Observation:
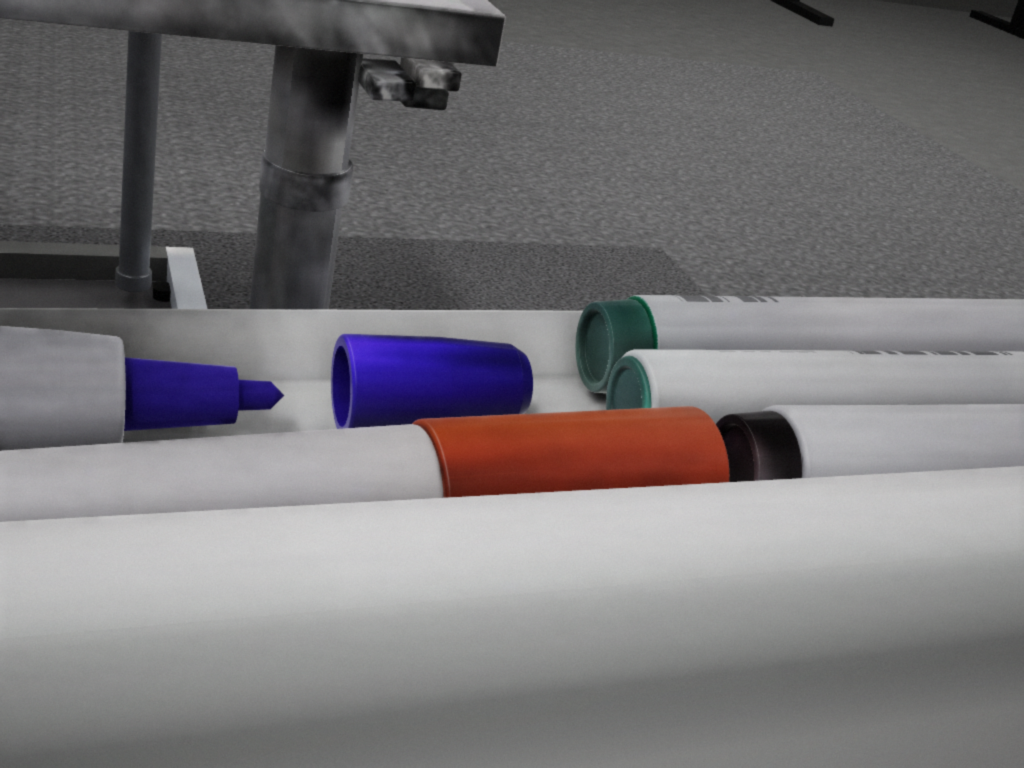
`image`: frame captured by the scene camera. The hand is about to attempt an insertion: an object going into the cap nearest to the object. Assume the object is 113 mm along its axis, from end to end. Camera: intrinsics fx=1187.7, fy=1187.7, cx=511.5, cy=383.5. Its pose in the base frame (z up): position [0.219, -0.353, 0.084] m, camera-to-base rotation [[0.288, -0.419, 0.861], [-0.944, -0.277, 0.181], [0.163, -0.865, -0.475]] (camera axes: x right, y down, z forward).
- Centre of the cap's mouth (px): (341, 386)
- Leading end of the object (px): (284, 395)
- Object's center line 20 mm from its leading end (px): (137, 394)
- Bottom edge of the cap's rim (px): (341, 427)
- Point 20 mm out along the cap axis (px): (200, 388)
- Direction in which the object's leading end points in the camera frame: [0.93, 0.01, 0.38]
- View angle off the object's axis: 79°
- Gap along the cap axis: 8.6 mm
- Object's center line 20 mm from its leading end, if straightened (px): (136, 398)
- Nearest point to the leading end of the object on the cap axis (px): (281, 387)
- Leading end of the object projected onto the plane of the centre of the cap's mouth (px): (344, 394)

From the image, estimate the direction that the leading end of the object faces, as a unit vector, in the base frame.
[0.59, -0.81, -0.04]

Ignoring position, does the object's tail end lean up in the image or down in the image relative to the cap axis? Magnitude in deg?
2° up

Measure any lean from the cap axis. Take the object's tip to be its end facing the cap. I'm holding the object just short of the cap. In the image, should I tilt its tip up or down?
Up

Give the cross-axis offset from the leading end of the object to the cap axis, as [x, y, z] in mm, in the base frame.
[1.9, 1.4, 0.0]

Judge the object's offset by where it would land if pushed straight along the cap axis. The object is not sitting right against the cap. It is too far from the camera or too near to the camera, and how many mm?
Too near to the camera, by 2.0 mm.

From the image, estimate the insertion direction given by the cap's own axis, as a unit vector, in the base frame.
[0.58, -0.81, 0.00]

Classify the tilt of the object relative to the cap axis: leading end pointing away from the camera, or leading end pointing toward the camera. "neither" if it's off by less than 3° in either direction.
neither
